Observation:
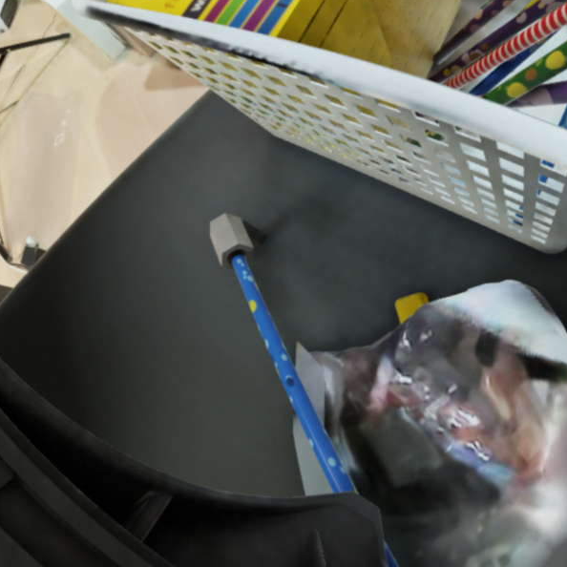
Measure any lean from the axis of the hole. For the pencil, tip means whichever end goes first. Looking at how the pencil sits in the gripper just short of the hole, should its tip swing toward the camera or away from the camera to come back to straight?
Its tip should swing 7° toward the camera.
